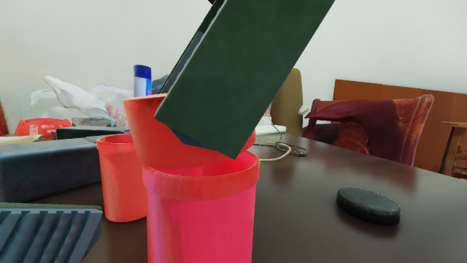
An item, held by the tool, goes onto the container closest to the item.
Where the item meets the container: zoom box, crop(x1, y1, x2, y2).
crop(110, 43, 330, 263)
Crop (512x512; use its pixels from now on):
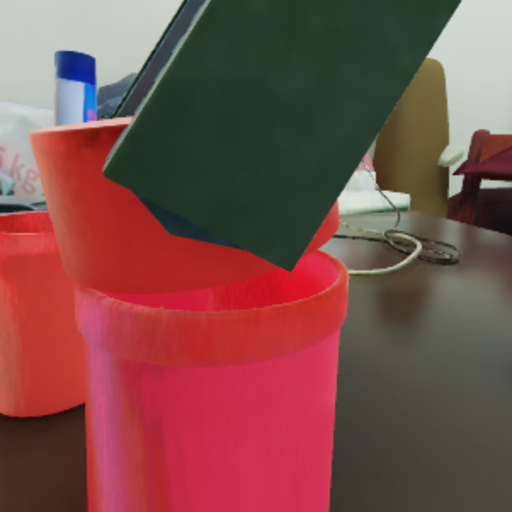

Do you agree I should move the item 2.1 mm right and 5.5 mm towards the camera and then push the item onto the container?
No. Tilt the item's rear end 10 degrees right and 7 degrees away from the camera, pivoting on its lower end. Then make that move, and slide it straight on.
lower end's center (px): (209, 228)
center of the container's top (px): (220, 262)
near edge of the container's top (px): (221, 315)
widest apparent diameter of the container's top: 273 px
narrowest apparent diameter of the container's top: 80 px
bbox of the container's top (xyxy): [74, 235, 347, 315]
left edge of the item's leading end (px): (72, 249)
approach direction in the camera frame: [-0.04, 0.99, 0.13]
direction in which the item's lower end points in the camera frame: [0.10, 0.95, 0.28]
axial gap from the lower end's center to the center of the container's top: 5.4 mm
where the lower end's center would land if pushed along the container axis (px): (209, 254)
